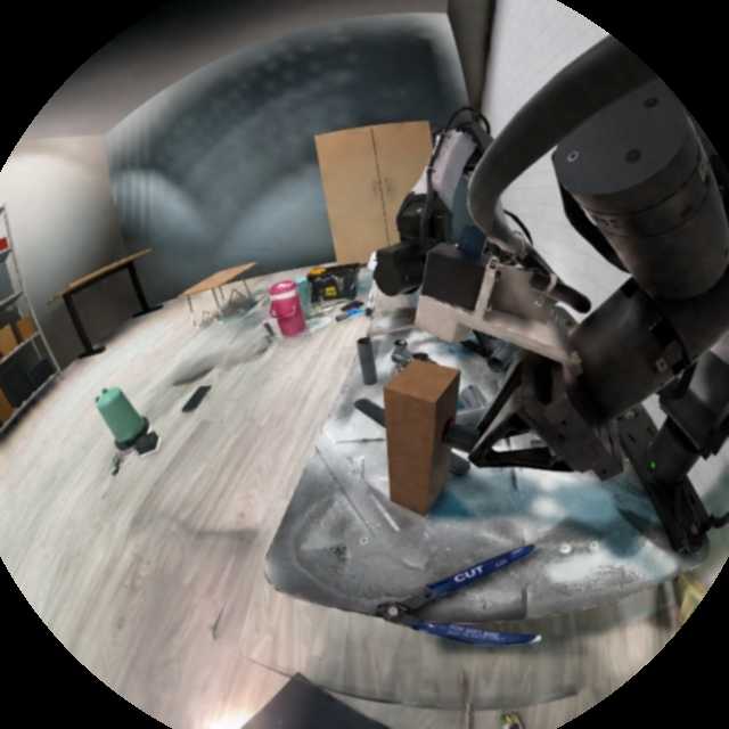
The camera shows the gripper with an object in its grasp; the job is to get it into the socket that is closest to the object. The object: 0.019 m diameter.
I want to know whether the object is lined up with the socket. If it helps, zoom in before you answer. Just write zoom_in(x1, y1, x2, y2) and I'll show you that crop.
zoom_in(380, 350, 500, 470)
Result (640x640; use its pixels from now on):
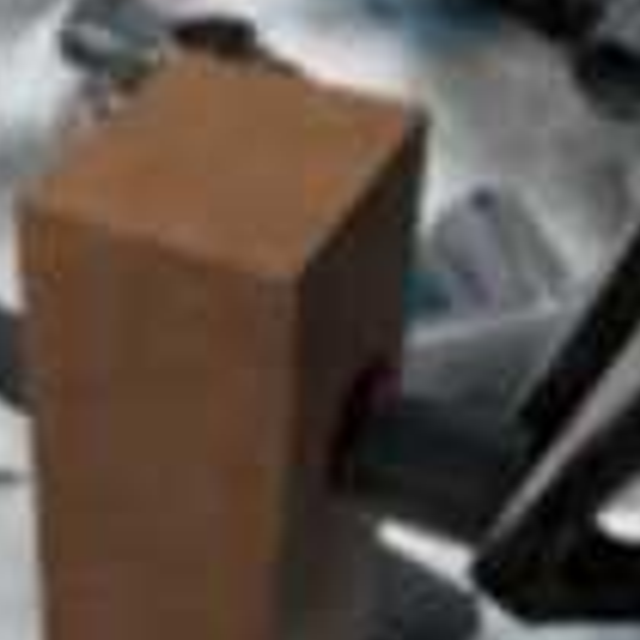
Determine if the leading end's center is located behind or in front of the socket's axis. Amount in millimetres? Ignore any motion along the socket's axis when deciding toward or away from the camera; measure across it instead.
Unclear from this view: somewhere between 5.0 mm in front and 10.0 mm behind. A closer look or another angle would help.
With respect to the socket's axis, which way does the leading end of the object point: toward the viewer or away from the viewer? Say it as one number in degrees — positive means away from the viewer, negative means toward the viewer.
-4
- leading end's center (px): [358, 445]
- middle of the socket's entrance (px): [358, 421]
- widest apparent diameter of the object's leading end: 132 px
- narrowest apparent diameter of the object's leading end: 22 px
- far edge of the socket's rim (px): [375, 427]
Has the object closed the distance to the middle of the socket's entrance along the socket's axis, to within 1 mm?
yes
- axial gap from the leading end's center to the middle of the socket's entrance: 0.7 mm
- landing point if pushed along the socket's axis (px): [354, 444]
